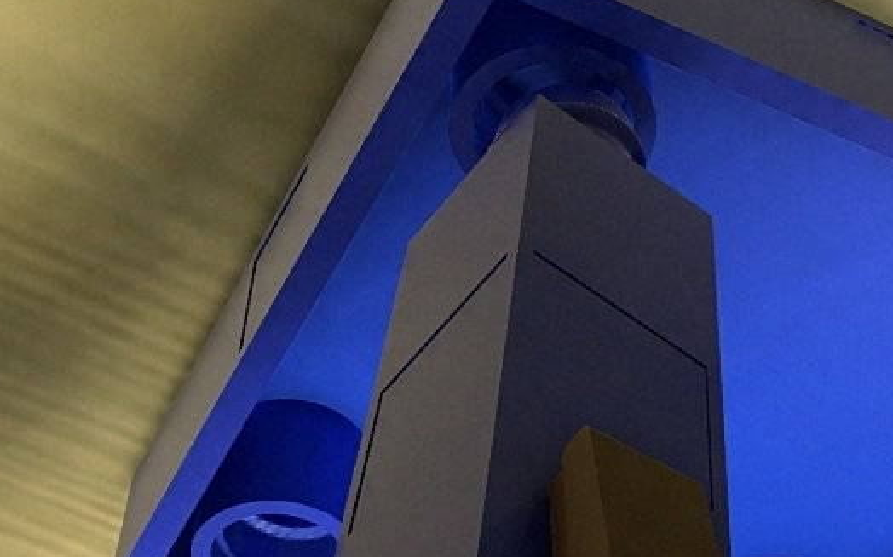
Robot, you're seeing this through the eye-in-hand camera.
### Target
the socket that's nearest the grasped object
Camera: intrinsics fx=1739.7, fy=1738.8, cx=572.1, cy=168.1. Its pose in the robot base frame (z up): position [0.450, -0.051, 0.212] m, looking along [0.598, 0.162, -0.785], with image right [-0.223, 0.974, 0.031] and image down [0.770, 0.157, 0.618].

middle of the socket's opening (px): (552, 130)
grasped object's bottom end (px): (566, 142)
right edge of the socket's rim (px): (634, 126)
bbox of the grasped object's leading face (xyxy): [496, 81, 635, 201]
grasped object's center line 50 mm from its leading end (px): (547, 335)
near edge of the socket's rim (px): (549, 63)
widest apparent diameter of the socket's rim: 162 px
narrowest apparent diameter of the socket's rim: 129 px
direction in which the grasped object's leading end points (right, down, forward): [0.04, -0.49, 0.87]
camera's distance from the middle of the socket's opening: 26.3 cm
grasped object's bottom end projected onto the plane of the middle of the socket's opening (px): (564, 117)
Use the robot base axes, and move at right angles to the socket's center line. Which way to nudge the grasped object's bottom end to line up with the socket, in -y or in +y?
-y
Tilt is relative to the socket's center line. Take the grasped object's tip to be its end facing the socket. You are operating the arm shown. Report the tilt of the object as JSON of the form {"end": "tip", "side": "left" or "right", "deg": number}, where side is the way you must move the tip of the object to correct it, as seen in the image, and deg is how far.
{"end": "tip", "side": "left", "deg": 3.9}
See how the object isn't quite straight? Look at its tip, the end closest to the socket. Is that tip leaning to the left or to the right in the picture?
Right
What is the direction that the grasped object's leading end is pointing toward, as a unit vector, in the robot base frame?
[0.14, 0.11, -0.98]
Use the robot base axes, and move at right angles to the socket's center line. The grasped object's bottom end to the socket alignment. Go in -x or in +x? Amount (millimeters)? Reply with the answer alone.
+x, 2.6 mm
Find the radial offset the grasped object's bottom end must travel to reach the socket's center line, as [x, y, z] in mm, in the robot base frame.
[2.6, -1.3, 0.0]
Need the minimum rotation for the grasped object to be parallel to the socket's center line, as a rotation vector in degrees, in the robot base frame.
[-6, 8, 0]
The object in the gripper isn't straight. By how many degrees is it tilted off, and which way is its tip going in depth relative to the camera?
9.2°, tip away from the camera
